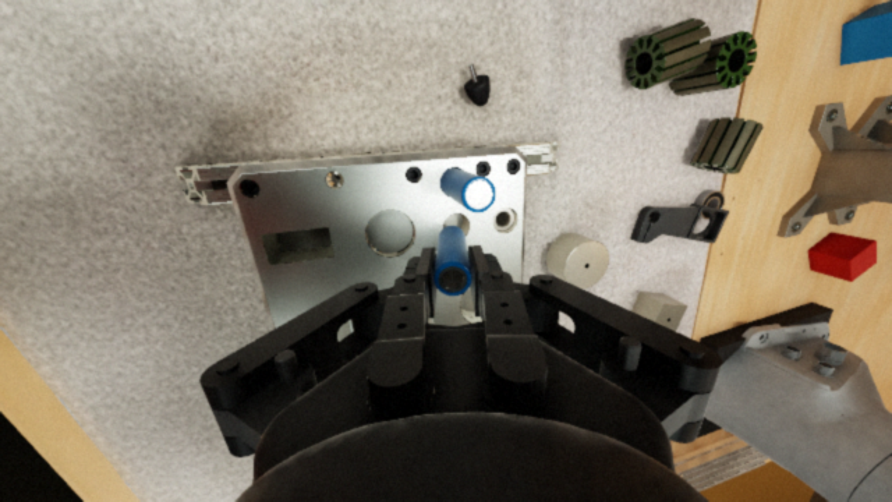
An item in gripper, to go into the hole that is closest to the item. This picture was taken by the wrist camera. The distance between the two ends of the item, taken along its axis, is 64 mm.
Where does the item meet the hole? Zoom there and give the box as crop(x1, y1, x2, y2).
crop(390, 190, 530, 330)
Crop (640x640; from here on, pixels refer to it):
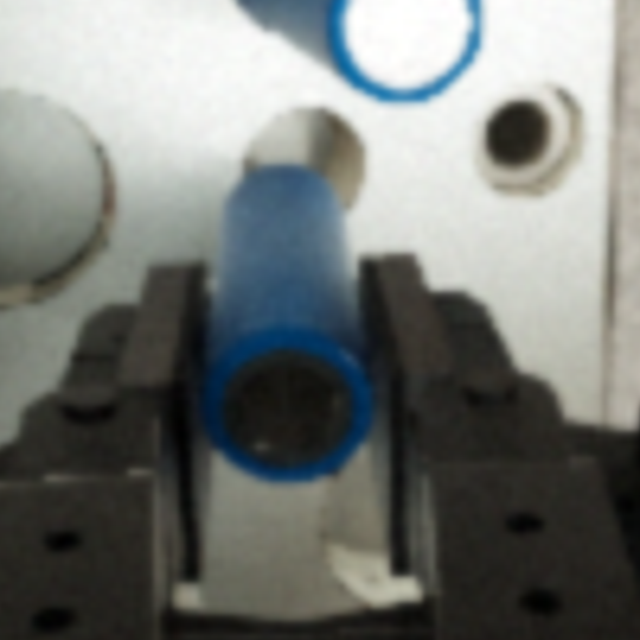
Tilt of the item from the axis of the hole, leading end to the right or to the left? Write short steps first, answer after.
Leading end at [282, 220]
50 mm back along its center line: [286, 356]
If it were straight, that would be at [393, 346]
The difference has a component of 103.6 px to the left
At about 8.54 px/mm, that's 103.6 / 8.54 = 12.1 mm
Its tail end leans asin(12.1 / 50) = 14° that way, so its leading end points to the right
So: right
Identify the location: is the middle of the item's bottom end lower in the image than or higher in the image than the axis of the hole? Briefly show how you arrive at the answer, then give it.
Leading end at [282, 220], hole at [304, 170]
Gap along the axis ≈ 3.3 mm
Pushed straight in, it lands at [277, 214]
Its miss has a component of 41.9 px toward the bottom of the picture
Scale that way ≈ 6.43 px/mm
Offset = 41.9 / 6.43 = 6.5 mm
So: lower
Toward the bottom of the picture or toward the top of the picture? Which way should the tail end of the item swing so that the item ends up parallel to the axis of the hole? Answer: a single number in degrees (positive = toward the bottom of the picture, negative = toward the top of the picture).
-1
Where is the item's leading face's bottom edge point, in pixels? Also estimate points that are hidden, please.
[282, 277]
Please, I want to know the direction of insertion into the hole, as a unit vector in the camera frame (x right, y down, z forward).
[-0.23, -0.33, 0.92]
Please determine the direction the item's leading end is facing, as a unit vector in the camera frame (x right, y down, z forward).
[0.01, -0.35, 0.94]
